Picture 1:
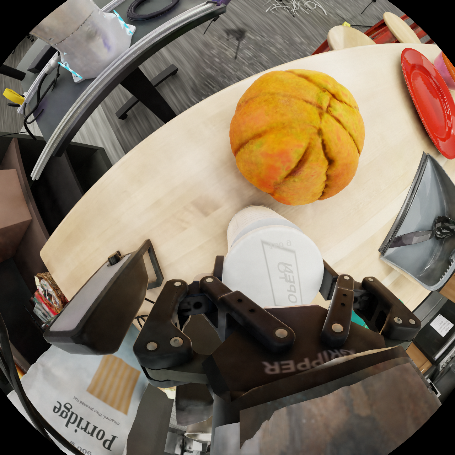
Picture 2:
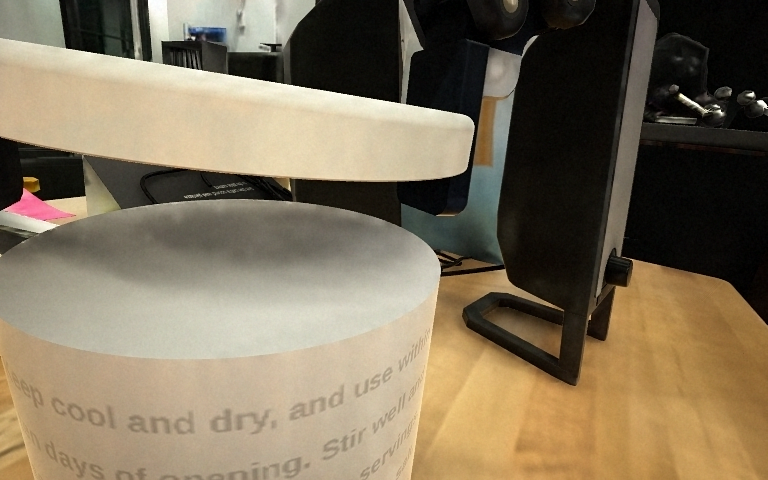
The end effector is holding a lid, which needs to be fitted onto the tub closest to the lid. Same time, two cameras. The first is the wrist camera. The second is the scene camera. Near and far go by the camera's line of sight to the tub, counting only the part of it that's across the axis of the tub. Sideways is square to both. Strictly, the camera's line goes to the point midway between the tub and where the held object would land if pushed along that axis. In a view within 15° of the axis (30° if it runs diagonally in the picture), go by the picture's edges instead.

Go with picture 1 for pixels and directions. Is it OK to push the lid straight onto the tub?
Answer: No. Tilt the lid's tail end 3 deg further from the camera, pivoting on its leading end. Shift the lid 4 mm to the right and 3 mm nearer to the camera. Then guide it straight on.
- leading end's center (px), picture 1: [273, 275]
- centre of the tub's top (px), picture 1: [270, 259]
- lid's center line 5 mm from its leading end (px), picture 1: [274, 278]
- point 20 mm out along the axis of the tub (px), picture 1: [276, 269]
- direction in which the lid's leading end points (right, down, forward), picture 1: [0.03, -0.17, 0.98]
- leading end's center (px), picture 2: [260, 132]
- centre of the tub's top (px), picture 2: [253, 242]
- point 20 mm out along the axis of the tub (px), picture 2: [252, 137]
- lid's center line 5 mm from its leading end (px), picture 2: [261, 105]
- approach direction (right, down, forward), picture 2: [-0.10, 0.94, 0.31]
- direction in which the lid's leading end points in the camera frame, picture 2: [-0.15, 0.93, 0.34]
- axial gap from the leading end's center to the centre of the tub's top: 20 mm
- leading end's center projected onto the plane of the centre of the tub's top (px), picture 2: [260, 234]
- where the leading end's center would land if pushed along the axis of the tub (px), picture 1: [268, 264]

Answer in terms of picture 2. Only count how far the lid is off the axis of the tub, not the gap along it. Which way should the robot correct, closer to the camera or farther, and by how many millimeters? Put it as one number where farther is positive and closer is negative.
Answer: -5 mm
